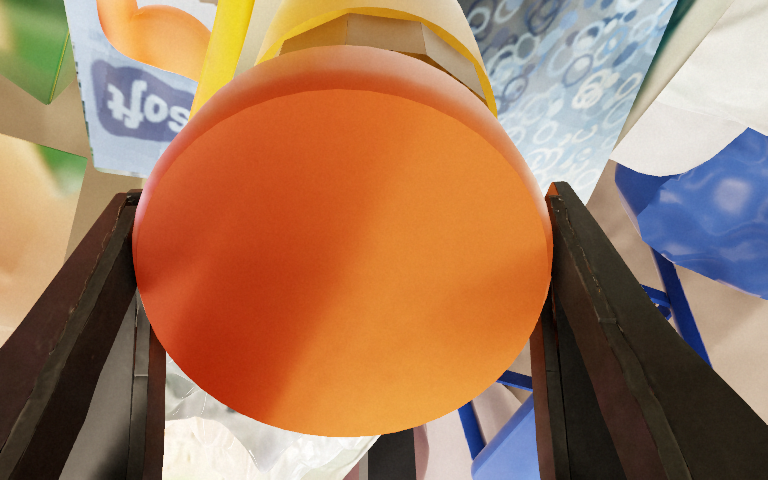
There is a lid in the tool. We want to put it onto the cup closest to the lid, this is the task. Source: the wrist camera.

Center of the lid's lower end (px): (348, 227)
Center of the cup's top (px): (369, 179)
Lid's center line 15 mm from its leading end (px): (346, 265)
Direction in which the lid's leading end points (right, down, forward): [-0.04, -0.47, 0.88]
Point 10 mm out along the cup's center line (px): (369, 203)
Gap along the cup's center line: 23 mm
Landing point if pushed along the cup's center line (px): (351, 166)
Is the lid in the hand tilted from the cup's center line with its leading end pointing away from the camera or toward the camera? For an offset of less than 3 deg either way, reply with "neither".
Away
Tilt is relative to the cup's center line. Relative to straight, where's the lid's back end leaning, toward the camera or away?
It's leaning toward the camera.
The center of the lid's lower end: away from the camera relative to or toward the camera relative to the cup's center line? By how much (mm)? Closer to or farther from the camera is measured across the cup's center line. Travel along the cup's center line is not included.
3 mm toward
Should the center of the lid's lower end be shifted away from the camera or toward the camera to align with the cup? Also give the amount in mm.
3 mm away
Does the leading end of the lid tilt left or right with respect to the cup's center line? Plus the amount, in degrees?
1 deg left
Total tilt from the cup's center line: 10 deg
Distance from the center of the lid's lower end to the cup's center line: 5 mm
